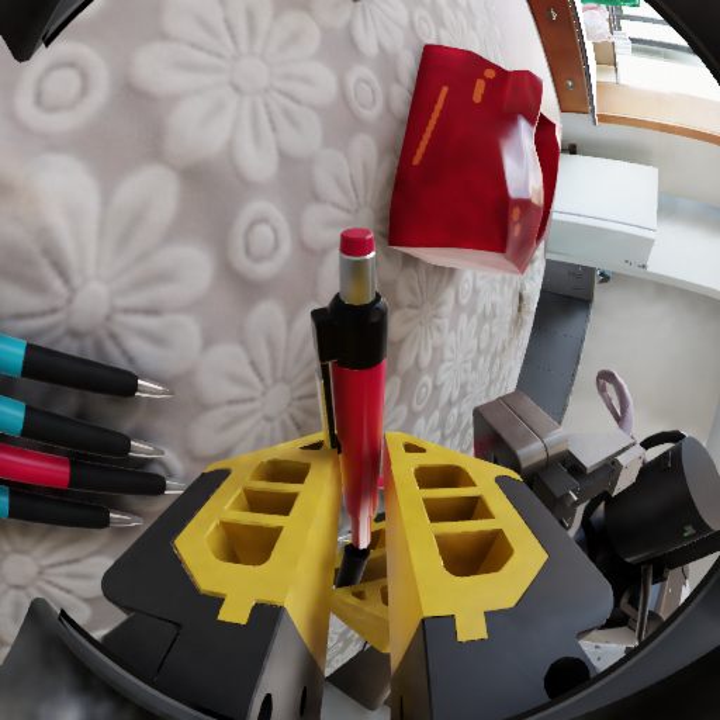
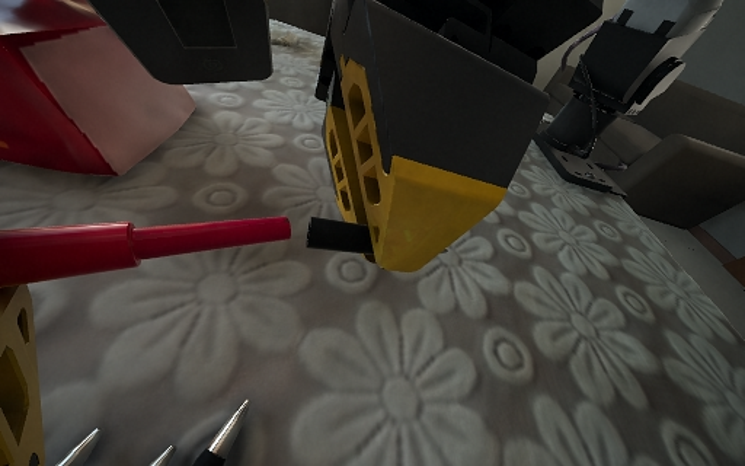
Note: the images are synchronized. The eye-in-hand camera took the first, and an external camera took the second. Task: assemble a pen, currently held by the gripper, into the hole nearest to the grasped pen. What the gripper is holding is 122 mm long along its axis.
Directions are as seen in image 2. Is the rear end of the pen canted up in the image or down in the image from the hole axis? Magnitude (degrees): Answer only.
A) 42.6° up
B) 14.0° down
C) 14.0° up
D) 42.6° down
B

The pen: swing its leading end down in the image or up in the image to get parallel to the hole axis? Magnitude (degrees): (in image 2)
Down, 14.0°
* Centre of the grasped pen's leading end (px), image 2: [287, 228]
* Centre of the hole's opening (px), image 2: [308, 232]
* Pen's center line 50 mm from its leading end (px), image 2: [27, 256]

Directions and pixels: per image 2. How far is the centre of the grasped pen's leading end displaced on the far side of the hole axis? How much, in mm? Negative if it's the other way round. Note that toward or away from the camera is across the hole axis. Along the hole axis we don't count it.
0.6
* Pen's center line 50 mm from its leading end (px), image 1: [360, 481]
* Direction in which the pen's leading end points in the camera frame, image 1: [0.01, 0.75, 0.66]
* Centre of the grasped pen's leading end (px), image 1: [361, 540]
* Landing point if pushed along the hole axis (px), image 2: [308, 230]
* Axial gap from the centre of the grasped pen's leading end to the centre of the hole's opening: 6.7 mm
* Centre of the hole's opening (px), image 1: [357, 551]
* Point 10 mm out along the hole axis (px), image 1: [361, 536]
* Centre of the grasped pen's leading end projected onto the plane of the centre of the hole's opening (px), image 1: [358, 549]

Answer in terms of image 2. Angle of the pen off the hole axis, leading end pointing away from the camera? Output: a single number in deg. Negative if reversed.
17.2

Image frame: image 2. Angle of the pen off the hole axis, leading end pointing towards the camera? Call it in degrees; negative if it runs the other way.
-17.2
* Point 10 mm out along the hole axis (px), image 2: [276, 228]

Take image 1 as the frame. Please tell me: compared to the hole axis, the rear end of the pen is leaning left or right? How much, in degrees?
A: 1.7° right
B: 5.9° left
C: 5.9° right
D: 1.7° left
B
